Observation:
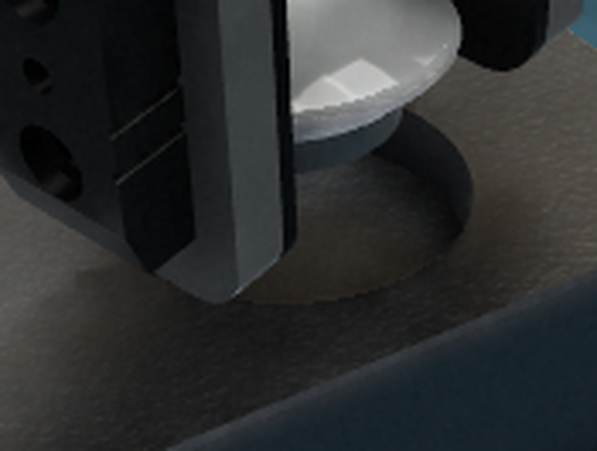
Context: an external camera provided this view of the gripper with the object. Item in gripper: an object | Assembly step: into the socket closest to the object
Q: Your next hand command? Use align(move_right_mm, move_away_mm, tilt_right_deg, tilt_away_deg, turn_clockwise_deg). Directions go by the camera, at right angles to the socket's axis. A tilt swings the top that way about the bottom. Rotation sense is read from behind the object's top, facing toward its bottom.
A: align(-0.4, 2.6, 4, -3, 0)
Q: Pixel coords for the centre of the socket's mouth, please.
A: x=277, y=184
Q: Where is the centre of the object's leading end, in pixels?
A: x=283, y=113
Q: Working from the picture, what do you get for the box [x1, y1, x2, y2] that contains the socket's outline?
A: [86, 81, 472, 303]
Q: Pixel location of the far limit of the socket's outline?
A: x=279, y=81
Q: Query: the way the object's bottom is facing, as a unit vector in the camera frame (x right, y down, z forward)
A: [0.15, 0.82, 0.56]
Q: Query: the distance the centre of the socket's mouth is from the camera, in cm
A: 18.5 cm
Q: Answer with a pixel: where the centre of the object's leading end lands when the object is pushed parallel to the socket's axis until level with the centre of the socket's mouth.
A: x=281, y=202
